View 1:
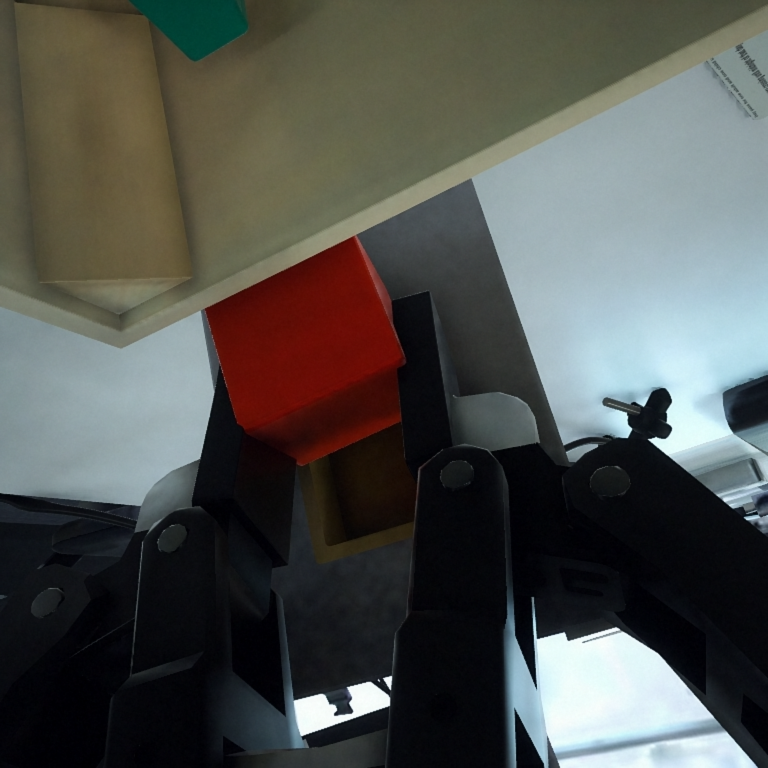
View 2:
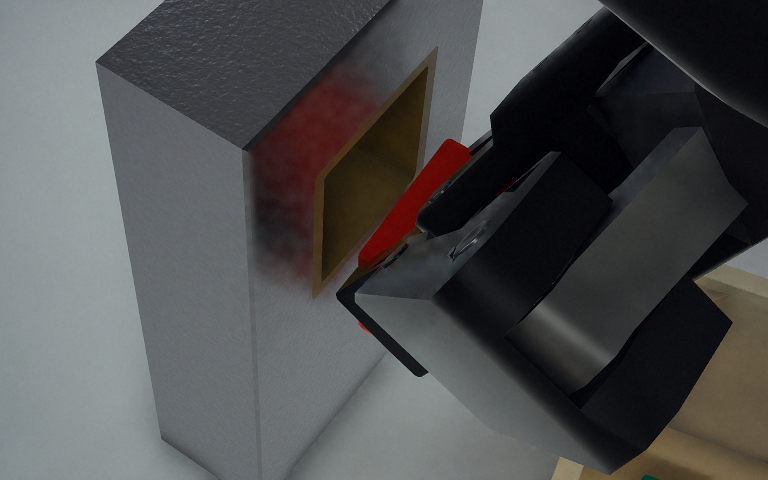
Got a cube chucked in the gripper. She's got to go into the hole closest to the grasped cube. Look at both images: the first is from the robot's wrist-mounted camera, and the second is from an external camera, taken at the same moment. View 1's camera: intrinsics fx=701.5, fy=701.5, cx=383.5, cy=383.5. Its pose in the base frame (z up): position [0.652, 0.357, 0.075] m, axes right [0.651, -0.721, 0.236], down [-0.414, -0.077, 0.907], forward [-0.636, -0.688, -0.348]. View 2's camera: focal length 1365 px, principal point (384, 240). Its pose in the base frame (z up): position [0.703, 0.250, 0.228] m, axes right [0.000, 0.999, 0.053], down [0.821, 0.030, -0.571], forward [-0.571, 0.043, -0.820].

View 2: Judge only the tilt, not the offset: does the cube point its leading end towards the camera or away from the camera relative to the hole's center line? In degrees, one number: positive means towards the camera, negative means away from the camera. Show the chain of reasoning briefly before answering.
If it were straight, the cube would be seen about 74° from end-on
It's seen about 76° from end-on
Its rear end leans 76 - 74 = 2° away from the camera, so its leading end points towards the camera
Answer: 2
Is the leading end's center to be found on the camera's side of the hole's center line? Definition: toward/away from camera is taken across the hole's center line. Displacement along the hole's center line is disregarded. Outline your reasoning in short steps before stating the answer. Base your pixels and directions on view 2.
View 2: leading end at (400, 233), hole at (373, 176)
View 1: leading end at (343, 373), hole at (380, 449)
Let g be the gap along the axis, d the offset away from view 2's camera, and s the offset downward in view 2
s ≈ 6.5 mm
In view 2 it looks 9.7 mm out along the axis: 0.95 g + 0.32 d = 9.7
In view 1 it looks 16.2 mm out along the axis: 0.31 g + 0.95 d + 0.01 s = 16.2
Solving: g = 5.0 mm, d = 15.3 mm
Answer: no
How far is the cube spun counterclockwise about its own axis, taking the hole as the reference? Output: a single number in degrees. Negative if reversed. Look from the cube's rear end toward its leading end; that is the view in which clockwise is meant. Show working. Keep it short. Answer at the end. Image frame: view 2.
Across its leading end, its midline runs from (355, 292) to (442, 177)
Matched to the hole, that would run from (356, 287) to (442, 182)
So it's rolled about 7° counterclockwise
Answer: 7
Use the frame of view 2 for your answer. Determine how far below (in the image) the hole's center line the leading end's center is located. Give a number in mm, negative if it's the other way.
6.5
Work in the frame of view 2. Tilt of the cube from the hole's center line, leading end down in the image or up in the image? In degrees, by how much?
0°
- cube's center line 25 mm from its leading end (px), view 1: (299, 324)
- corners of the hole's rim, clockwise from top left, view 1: (295, 399), (432, 357), (475, 505), (326, 547)
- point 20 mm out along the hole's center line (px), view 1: (354, 425)
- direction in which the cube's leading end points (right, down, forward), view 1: [0.25, 0.32, 0.91]
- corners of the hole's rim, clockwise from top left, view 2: (428, 64), (415, 176), (321, 283), (324, 176)
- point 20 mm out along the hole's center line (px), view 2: (468, 231)
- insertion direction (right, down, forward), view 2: [-0.82, -0.49, 0.29]
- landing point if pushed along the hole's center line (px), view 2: (377, 220)
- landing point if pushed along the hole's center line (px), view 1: (350, 380)
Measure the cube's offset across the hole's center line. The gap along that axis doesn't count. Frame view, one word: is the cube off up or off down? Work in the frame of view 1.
up
